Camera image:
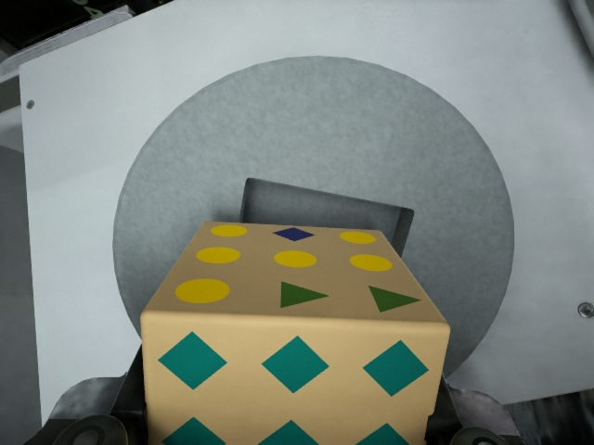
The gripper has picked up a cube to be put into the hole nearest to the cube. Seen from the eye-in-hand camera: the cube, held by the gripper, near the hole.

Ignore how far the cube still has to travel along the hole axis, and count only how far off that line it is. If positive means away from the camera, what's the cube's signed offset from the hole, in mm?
+5.5 mm
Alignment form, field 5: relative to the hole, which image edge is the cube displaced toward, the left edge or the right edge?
Left edge
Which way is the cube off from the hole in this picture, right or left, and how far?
Left, 9.7 mm
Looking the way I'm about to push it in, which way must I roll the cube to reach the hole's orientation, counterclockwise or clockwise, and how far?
Clockwise, 8°.
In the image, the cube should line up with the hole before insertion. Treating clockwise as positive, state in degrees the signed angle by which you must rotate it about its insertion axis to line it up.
+8°
